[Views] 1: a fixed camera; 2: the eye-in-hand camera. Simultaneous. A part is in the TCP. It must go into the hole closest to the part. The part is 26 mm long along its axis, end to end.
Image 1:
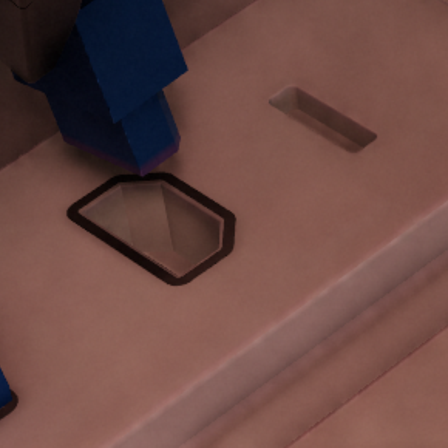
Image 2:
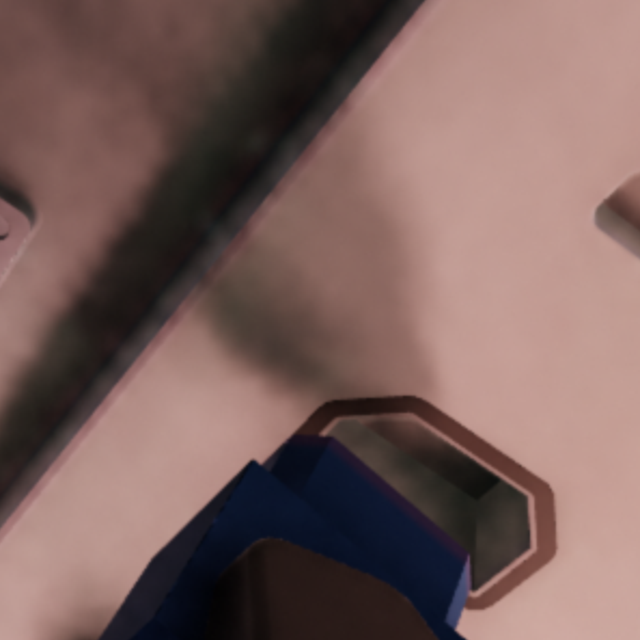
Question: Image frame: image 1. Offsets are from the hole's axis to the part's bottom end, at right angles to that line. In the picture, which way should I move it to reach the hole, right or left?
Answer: right

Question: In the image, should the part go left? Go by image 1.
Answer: No

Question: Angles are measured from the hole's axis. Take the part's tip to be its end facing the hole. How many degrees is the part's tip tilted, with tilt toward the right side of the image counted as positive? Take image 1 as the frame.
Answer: 9°

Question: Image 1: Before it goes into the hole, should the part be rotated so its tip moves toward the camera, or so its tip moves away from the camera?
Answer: It should be rotated so its tip moves away from the camera.

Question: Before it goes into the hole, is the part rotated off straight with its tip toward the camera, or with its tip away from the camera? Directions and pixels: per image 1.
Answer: It's rotated with its tip toward the camera.

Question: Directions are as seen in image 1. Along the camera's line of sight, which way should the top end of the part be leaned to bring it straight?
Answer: Toward the camera

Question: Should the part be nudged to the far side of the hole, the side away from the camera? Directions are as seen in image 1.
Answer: No
